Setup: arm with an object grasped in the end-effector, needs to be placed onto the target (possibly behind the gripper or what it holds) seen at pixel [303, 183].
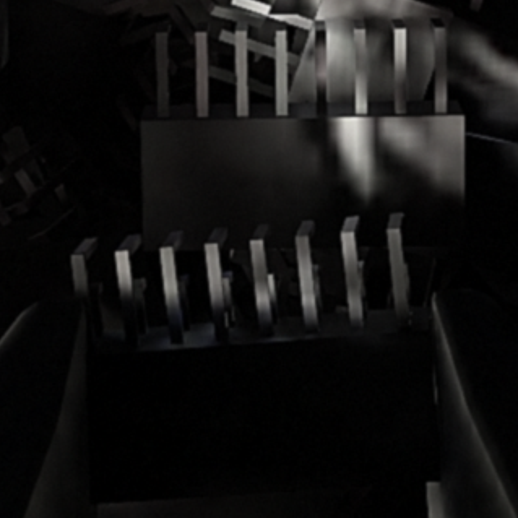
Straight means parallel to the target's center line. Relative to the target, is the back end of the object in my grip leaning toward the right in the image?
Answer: No
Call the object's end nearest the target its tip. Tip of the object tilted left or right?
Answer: Right
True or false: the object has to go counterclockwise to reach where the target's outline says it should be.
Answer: False.
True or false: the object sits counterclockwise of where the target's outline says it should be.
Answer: True.
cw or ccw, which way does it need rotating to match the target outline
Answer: cw
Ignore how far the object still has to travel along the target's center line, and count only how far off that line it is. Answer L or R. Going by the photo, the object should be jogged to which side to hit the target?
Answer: R
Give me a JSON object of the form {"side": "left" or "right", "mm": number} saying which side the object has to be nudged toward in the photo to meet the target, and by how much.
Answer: {"side": "right", "mm": 2.9}
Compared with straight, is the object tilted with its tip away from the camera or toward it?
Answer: It's tilted with its tip away from the camera.
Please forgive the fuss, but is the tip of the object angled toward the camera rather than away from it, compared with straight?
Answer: No
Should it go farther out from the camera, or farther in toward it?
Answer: Farther in toward the camera, 6.3 mm.
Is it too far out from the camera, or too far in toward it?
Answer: Too far out from the camera, 6.3 mm.
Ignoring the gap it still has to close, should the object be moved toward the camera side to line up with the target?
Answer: Yes
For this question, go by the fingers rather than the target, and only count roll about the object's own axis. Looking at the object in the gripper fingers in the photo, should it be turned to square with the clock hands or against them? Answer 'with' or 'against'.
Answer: with
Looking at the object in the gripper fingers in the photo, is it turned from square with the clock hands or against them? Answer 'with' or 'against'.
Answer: against
